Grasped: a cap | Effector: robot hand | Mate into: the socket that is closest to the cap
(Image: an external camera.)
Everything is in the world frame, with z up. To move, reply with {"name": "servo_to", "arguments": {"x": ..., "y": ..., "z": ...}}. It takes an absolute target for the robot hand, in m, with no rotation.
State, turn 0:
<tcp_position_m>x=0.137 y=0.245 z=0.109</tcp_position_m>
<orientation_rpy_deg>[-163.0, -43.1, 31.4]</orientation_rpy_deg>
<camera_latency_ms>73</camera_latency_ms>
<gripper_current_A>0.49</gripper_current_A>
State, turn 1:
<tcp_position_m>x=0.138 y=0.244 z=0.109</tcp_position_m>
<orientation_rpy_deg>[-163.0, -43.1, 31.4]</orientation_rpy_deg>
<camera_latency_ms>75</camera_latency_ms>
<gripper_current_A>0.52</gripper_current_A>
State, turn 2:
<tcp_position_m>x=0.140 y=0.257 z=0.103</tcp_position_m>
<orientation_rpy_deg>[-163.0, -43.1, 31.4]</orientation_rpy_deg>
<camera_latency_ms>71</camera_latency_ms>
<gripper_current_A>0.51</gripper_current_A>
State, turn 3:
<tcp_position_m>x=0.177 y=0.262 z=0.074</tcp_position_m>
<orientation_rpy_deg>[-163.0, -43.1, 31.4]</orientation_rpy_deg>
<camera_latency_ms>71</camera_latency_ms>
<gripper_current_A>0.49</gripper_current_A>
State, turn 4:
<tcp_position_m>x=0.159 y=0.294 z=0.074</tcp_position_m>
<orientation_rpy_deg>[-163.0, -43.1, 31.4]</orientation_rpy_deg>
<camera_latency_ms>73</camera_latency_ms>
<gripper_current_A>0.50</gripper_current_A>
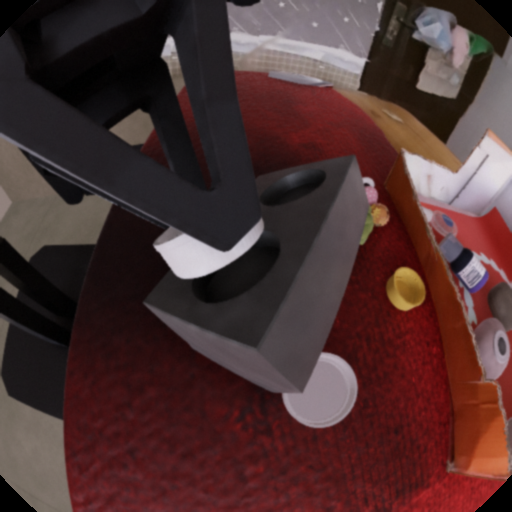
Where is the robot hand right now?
x=0.159 y=0.294 z=0.074

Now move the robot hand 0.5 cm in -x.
{"name": "servo_to", "arguments": {"x": 0.154, "y": 0.294, "z": 0.074}}

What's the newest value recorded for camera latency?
73 ms

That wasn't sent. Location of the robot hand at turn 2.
x=0.140 y=0.257 z=0.103
